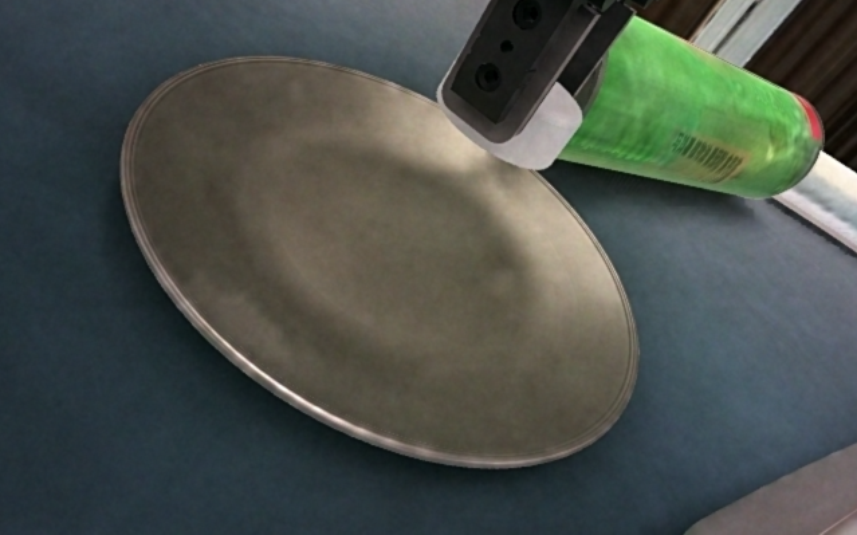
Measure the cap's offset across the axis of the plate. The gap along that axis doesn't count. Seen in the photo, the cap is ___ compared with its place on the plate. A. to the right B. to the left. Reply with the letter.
A
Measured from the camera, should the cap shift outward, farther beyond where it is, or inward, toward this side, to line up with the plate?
Inward
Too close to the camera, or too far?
Too far.
